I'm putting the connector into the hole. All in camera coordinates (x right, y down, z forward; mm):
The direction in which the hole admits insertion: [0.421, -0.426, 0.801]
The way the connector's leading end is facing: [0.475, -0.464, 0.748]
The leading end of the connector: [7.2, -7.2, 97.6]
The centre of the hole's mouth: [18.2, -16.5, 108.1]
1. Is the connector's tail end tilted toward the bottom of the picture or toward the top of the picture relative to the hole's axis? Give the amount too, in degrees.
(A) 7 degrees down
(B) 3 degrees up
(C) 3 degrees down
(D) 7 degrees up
C
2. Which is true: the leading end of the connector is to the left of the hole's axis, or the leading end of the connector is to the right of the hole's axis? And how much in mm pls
left, 4.2 mm
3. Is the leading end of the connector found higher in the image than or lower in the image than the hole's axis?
lower
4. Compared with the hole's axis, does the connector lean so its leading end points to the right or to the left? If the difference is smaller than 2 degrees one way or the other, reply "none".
right
